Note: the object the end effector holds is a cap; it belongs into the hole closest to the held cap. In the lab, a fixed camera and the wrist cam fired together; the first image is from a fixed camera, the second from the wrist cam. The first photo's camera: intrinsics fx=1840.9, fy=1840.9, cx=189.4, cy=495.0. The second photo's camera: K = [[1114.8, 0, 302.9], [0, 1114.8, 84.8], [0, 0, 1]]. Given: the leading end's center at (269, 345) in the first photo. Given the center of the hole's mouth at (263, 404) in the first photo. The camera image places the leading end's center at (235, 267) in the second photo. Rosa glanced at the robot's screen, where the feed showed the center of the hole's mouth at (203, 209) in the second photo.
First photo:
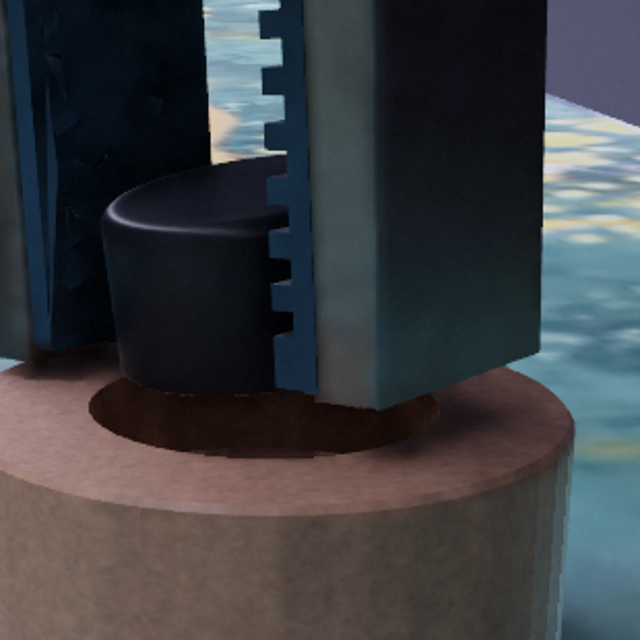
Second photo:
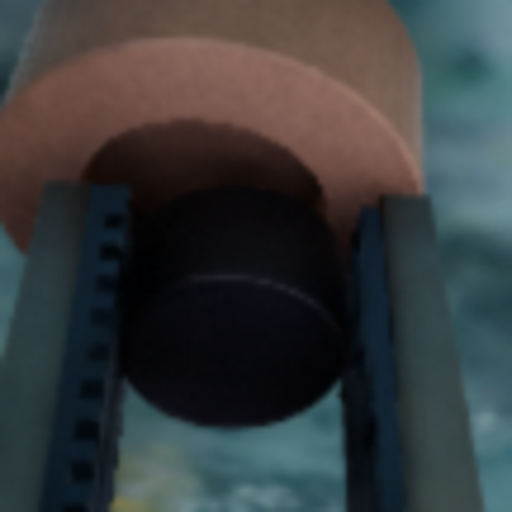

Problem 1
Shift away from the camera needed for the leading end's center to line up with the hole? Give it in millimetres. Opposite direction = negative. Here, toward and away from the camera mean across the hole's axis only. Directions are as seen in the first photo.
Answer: -7.5
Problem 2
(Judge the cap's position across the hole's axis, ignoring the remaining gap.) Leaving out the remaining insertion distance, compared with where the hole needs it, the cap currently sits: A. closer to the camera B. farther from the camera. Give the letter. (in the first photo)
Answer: B
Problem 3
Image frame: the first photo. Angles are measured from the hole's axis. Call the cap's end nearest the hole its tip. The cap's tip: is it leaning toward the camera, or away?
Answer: away
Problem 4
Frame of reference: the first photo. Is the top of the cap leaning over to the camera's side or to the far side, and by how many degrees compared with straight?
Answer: To the camera's side, 3 degrees.
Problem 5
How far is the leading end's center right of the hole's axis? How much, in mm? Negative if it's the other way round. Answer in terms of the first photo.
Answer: 0.5
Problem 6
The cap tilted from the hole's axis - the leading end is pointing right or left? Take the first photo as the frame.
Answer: Right
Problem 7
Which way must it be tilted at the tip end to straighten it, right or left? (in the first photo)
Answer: left
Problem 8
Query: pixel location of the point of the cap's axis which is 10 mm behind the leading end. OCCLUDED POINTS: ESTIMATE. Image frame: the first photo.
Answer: (253, 232)
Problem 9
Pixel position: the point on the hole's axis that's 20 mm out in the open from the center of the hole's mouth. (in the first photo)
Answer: (266, 163)
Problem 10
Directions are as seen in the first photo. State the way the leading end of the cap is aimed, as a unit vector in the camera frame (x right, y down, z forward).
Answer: [0.15, 0.92, 0.37]
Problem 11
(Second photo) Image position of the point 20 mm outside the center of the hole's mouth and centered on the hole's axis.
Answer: (178, 356)
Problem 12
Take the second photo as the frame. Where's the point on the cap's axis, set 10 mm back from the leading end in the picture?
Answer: (234, 331)
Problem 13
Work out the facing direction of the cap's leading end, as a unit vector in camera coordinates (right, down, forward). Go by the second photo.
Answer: [-0.03, -0.57, 0.82]
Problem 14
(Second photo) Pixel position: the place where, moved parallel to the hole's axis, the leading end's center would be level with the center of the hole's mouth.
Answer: (238, 246)
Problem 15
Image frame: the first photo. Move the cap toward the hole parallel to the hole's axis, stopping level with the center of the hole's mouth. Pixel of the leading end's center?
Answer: (268, 380)
